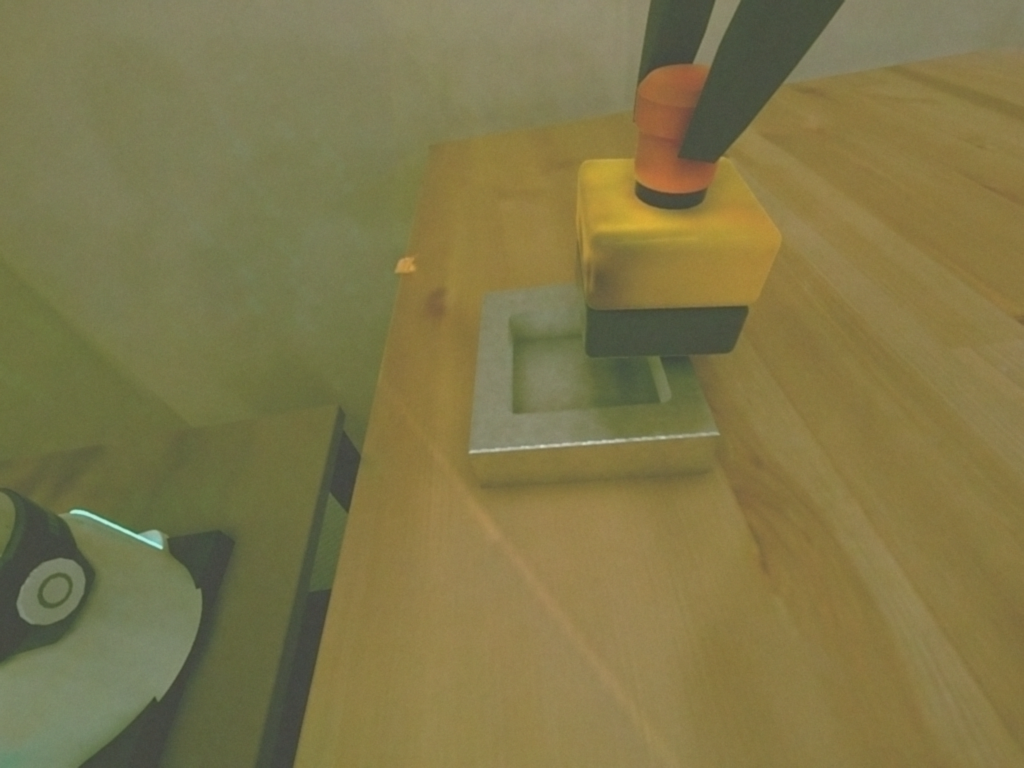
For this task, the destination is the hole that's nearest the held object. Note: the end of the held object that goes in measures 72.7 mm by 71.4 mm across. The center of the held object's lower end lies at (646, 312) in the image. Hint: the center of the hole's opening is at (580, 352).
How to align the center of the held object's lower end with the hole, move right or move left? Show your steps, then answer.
Bottom at (646, 312), hole at (580, 352)
Gap along the axis ≈ 6.4 mm
Pushed straight in, it lands at (645, 321)
Its miss has a component of 64.0 px right
Scale that way ≈ 1.91 px/mm
Offset = 64.0 / 1.91 = 33.5 mm
Answer: left

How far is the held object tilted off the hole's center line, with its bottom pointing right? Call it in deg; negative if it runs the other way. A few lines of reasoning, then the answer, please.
Bottom at (646, 312)
50 mm back along its center line: (662, 225)
If it were straight, that would be at (654, 224)
The difference has a component of 7.3 px right
At about 2.3 px/mm, that's 7.3 / 2.3 = 3.2 mm
Its back end leans asin(3.2 / 50) = 4° that way, so its bottom points left
Answer: -4

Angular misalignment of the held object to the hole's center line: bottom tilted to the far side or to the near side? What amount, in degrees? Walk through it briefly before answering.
If it were straight, the held object would be seen about 53° from end-on
It's seen about 52° from end-on
Its back end leans 53 - 52 = 1° to the near side, so its bottom points to the far side
Answer: 1° to the far side

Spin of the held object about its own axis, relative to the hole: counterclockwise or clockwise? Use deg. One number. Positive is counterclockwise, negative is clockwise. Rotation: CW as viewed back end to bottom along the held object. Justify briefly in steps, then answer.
Across its bottom, its midline runs from (580, 315) to (713, 309)
Matched to the hole, that would run from (580, 315) to (713, 308)
So it's rolled about 1° clockwise
Answer: -1

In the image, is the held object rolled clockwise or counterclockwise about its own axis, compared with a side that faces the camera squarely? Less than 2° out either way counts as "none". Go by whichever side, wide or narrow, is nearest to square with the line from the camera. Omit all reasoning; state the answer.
counterclockwise

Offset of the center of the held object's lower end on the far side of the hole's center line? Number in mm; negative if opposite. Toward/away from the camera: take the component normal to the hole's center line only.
25.5

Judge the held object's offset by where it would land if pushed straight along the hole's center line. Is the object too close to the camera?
No.
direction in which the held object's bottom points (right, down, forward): [0.08, 0.67, 0.74]
